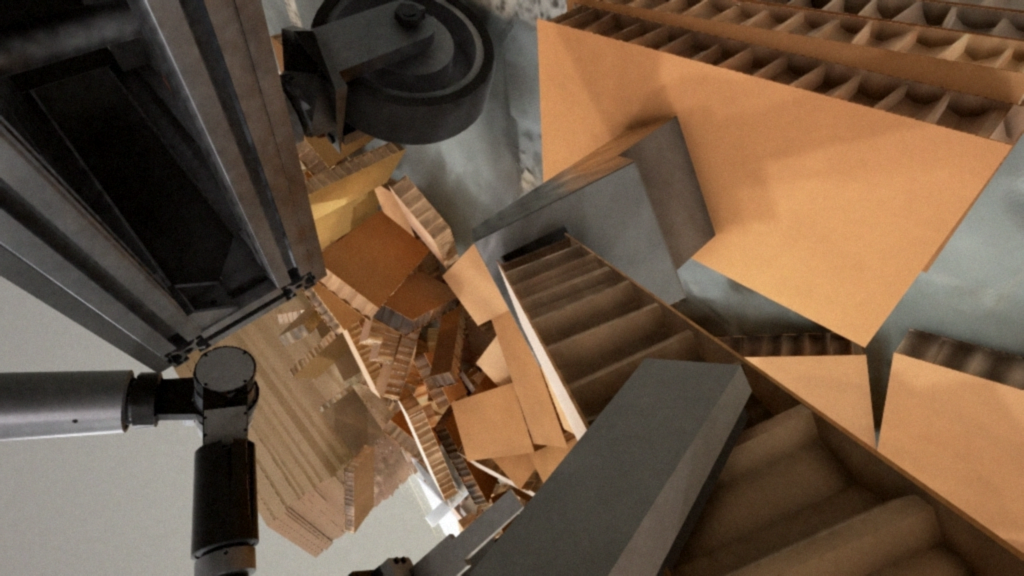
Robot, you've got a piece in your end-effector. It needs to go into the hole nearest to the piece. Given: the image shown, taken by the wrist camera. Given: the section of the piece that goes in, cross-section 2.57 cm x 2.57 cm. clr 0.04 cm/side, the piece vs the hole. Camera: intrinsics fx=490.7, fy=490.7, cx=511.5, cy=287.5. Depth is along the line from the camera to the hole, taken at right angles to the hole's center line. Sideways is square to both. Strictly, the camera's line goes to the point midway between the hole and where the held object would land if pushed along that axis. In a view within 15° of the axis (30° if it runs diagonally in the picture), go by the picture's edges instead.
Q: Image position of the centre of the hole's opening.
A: (549, 272)
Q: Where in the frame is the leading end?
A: (542, 279)
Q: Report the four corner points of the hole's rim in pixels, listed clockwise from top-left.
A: (500, 257), (567, 223), (596, 286), (531, 317)
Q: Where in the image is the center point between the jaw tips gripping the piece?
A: (737, 473)
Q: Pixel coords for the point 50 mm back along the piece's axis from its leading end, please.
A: (585, 332)
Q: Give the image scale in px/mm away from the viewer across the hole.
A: 2.6
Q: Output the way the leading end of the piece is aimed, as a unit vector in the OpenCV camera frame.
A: [-0.16, -0.29, 0.94]
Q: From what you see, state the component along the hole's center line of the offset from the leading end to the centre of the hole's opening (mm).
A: 5 mm
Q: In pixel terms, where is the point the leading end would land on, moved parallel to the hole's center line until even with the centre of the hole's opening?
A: (540, 275)
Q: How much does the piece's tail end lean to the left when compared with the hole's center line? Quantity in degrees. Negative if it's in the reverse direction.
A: -4
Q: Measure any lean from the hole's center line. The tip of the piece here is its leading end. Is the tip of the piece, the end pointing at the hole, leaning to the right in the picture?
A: No
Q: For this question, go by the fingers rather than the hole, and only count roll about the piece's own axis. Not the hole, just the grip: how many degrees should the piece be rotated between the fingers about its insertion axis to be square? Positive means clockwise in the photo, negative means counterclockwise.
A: -9°
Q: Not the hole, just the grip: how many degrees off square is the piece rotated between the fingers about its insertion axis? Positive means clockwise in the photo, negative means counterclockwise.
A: 9°
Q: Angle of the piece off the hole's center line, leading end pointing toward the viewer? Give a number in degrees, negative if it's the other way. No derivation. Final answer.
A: -1
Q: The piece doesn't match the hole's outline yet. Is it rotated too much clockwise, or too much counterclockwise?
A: It's rotated too much clockwise.
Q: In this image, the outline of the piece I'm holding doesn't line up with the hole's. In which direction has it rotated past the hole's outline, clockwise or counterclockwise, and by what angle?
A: Clockwise, 6°.
